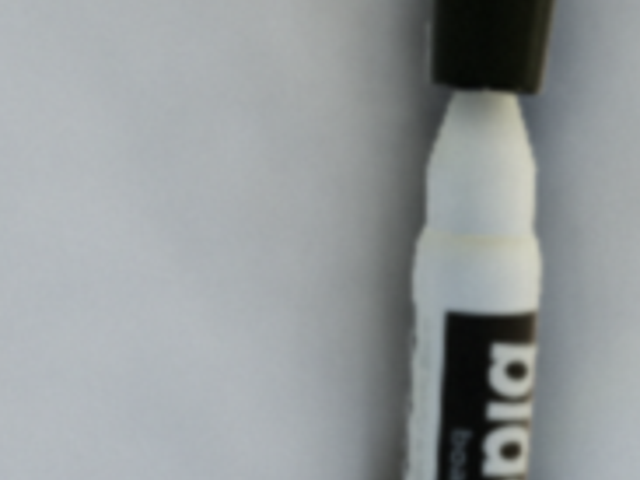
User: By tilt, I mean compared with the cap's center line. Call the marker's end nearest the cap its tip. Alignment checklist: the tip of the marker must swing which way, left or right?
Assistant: right
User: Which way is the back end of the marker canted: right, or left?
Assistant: It's canted right.
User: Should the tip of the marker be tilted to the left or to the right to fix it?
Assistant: The tip should be tilted to the right.
